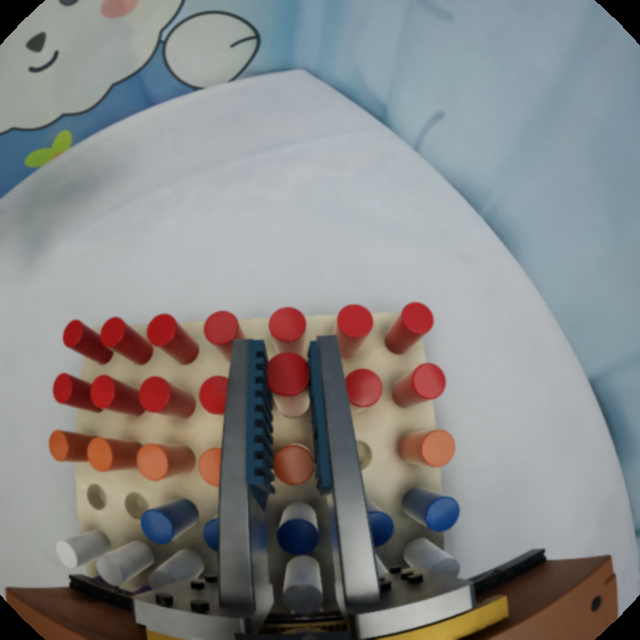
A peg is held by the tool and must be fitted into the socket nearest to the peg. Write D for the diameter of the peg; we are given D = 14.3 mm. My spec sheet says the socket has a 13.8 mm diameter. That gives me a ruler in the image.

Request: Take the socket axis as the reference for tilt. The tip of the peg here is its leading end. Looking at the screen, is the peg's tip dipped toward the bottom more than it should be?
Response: Yes
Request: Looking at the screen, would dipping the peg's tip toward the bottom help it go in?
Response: No
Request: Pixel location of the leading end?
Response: (293, 401)
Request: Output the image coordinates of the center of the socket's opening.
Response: (292, 402)
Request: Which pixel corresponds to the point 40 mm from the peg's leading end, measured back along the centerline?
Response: (287, 373)
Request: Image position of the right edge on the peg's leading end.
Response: (309, 401)
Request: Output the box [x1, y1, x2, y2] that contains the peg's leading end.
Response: [276, 385, 309, 417]
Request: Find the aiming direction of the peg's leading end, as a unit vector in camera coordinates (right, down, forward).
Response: [-0.05, 0.47, 0.88]
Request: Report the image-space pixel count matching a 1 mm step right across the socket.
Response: 2.2
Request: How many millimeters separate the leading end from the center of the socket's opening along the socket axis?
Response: Can't tell exactly when looking along the axis: about 0 to 9 mm. A look from the side would settle it.
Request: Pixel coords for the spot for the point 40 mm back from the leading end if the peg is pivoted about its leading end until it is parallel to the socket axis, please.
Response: (287, 384)
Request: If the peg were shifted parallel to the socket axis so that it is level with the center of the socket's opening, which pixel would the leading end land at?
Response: (293, 402)
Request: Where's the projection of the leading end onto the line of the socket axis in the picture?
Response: (292, 401)
